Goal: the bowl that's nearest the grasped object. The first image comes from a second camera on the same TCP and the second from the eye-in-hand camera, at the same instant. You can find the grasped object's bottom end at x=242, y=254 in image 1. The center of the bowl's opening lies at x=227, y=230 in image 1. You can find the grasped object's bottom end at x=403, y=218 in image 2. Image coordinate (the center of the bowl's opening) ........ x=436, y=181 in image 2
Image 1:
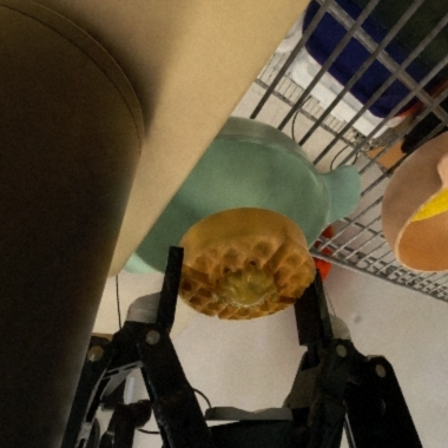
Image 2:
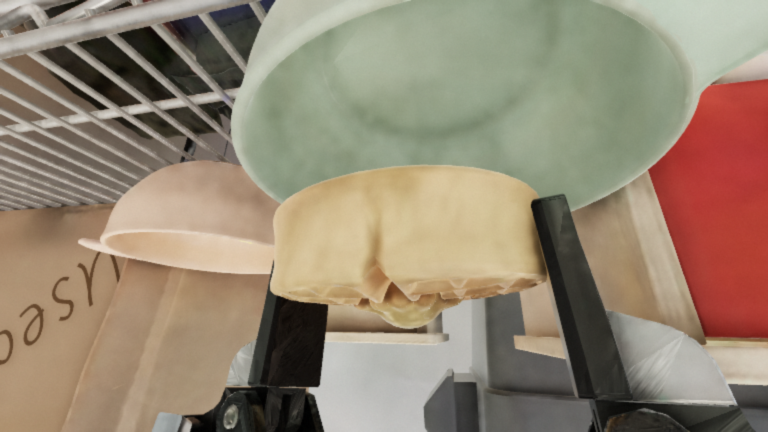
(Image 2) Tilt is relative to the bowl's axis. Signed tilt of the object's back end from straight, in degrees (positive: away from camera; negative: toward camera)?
+3°

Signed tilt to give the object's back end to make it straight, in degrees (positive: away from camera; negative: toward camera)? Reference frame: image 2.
-3°

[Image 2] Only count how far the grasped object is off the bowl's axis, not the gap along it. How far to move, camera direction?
1.6 mm away from the camera.
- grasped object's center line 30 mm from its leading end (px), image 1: x=248, y=300
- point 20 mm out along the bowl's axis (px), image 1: x=230, y=258
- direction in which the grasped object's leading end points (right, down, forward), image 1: [-0.09, -0.66, 0.75]
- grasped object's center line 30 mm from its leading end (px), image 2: x=409, y=323
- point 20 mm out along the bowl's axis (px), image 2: x=439, y=242
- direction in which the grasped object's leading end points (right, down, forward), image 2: [-0.04, -0.95, 0.32]
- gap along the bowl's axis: 12.5 mm
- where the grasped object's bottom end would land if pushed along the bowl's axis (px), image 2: x=402, y=181
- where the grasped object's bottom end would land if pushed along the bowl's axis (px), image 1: x=239, y=238

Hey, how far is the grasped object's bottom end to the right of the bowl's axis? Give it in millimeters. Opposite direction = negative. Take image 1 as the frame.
6.7
